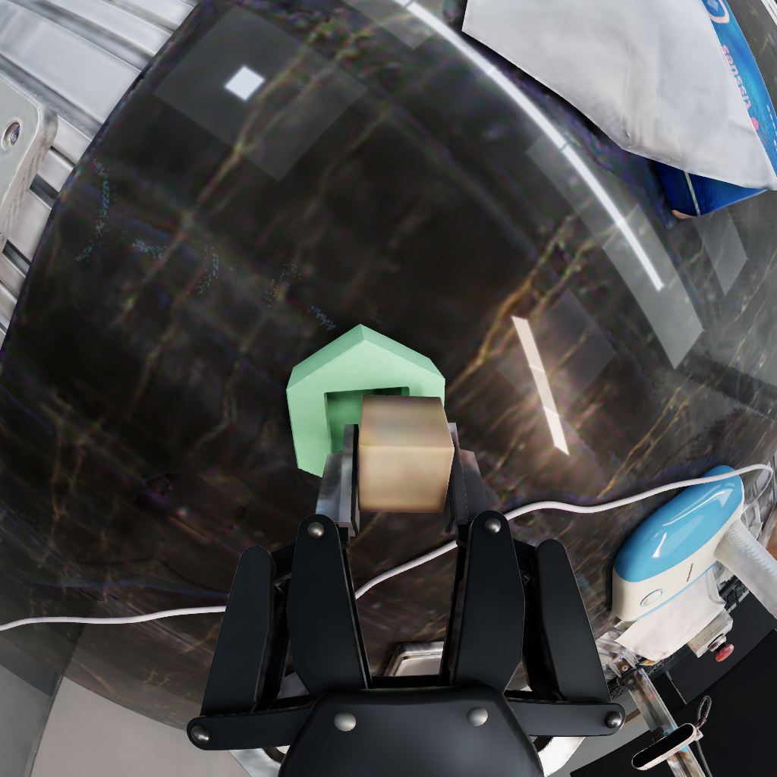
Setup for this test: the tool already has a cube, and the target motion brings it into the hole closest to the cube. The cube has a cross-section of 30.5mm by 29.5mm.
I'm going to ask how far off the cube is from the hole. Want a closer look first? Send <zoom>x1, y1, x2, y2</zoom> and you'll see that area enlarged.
<zoom>330, 350, 550, 570</zoom>
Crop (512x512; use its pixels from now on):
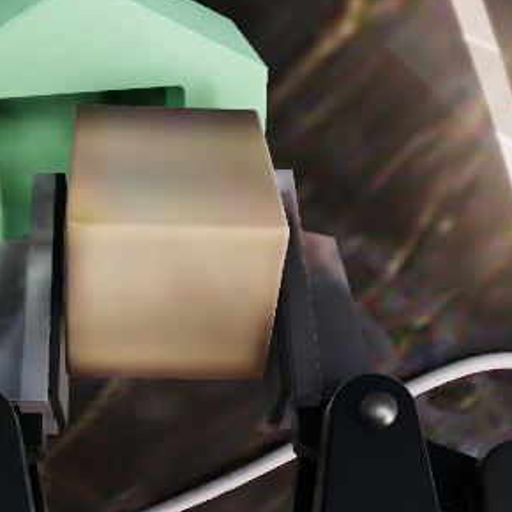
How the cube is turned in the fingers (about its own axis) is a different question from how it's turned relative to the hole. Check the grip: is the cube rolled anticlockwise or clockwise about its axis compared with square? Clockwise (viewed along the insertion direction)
clockwise
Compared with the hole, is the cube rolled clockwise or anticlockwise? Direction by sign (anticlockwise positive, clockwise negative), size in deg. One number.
-3
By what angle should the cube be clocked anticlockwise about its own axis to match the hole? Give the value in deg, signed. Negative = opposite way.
3
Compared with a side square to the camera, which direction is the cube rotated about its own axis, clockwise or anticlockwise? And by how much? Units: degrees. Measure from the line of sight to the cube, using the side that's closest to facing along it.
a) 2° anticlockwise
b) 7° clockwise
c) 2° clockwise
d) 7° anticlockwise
b
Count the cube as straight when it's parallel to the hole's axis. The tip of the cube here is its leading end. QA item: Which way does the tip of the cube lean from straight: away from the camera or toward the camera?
The tip leans 4° toward the camera.
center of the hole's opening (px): (89, 178)
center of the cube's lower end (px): (162, 178)
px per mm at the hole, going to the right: 5.7
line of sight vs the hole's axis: 28°
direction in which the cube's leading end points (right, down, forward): [-0.01, -0.47, 0.88]
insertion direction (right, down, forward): [-0.13, -0.37, 0.92]
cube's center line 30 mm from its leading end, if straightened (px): (194, 274)
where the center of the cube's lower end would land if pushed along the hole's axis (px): (159, 170)
